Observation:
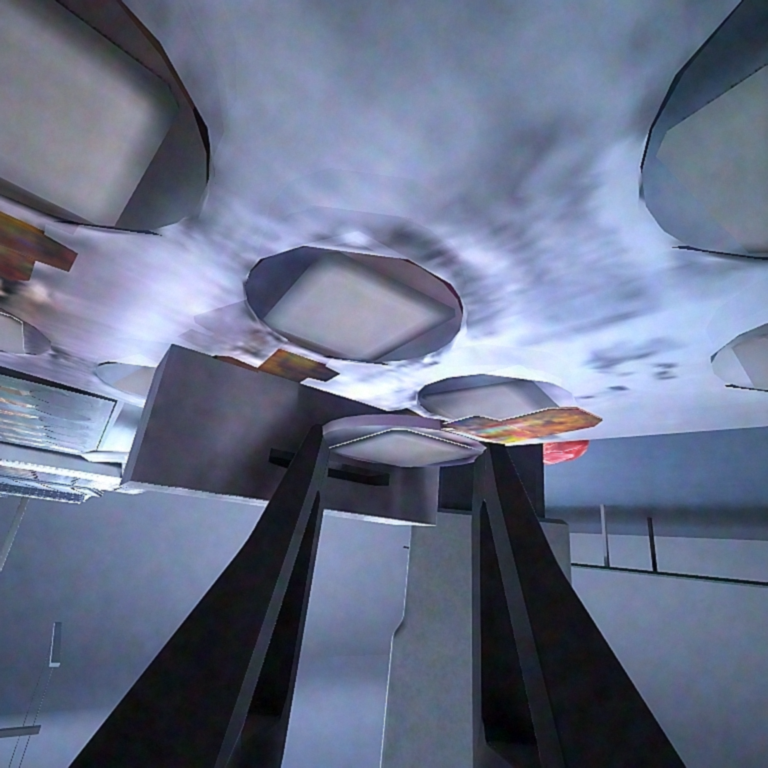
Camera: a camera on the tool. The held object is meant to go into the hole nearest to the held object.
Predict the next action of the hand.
Move the held object 2.6 mm down in the image and 8.1 mm toward the camera. Then push it straight in.
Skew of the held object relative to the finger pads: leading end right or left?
left
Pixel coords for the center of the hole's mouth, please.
(334, 469)
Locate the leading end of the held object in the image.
(359, 456)
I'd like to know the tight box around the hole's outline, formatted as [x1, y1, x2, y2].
[268, 448, 389, 485]
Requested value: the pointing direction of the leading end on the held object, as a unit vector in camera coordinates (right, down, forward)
[-0.56, 0.24, 0.80]
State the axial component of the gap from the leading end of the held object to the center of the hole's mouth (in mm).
1.7 mm
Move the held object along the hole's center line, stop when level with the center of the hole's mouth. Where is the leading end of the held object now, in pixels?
(356, 456)
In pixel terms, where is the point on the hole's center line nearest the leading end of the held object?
(337, 469)
